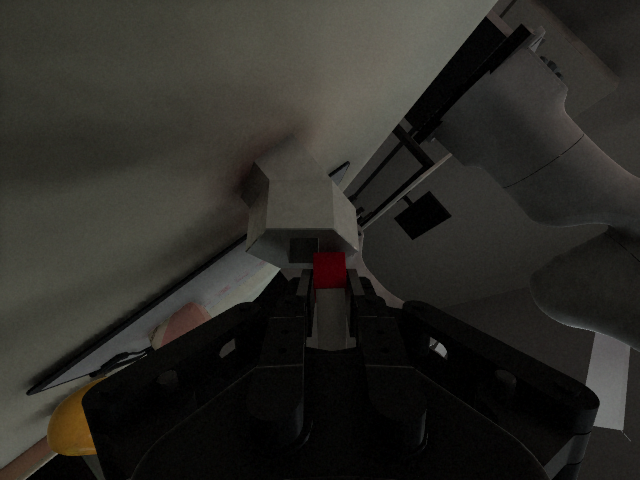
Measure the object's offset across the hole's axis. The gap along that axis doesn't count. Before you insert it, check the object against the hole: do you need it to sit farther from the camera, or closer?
Closer
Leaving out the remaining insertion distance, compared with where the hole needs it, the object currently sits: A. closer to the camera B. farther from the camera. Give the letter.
B
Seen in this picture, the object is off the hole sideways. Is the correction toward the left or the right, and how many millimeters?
Toward the left, 15.5 mm
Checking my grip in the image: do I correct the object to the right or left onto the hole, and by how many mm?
Left, 15.5 mm
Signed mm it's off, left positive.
-15.5 mm
